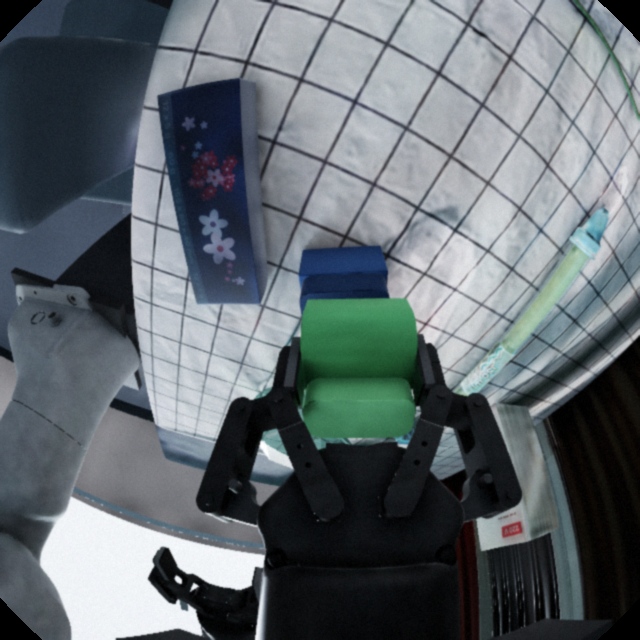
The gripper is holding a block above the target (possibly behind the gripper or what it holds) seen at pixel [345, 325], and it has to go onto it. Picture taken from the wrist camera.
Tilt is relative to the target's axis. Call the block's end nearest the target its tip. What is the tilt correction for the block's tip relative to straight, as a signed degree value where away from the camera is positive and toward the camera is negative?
-17.9°

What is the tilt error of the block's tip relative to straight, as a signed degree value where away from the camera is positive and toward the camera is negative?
+17.9°

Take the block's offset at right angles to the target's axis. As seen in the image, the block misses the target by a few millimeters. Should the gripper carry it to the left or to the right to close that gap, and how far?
To the left, 7 mm

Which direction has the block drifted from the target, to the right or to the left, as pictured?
It has drifted to the right.

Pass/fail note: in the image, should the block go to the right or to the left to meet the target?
To the left
